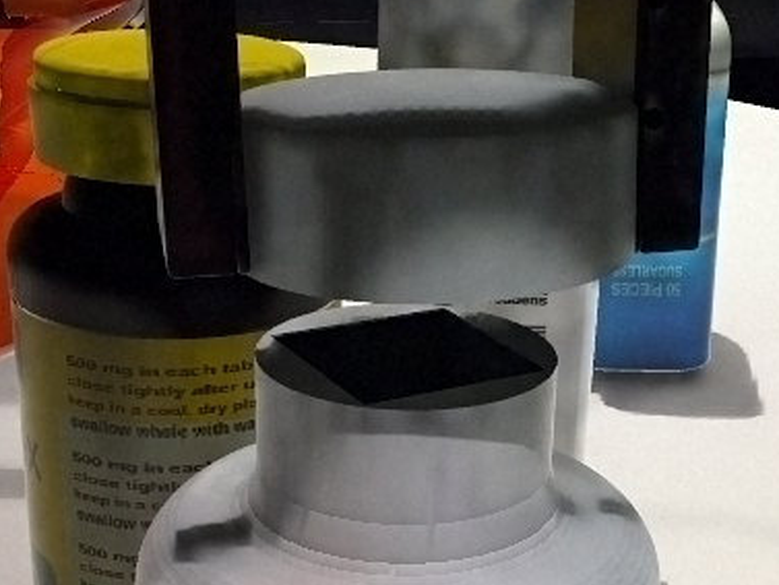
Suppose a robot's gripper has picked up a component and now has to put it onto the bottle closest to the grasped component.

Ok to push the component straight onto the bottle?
No. Swing the component's rear end 3 deg right, pivoting on its leading end. Move the component 2.5 mm left and 2.4 mm away from the camera. Then push it straight on.
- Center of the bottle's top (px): (407, 352)
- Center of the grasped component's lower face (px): (436, 246)
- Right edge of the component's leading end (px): (633, 242)
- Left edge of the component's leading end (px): (234, 249)
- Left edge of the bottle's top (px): (253, 347)
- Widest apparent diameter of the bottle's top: 302 px
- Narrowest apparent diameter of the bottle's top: 106 px
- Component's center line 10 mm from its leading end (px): (433, 145)
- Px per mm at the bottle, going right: 9.8
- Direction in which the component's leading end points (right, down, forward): [0.00, 0.94, 0.34]
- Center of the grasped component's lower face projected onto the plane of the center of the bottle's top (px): (432, 361)
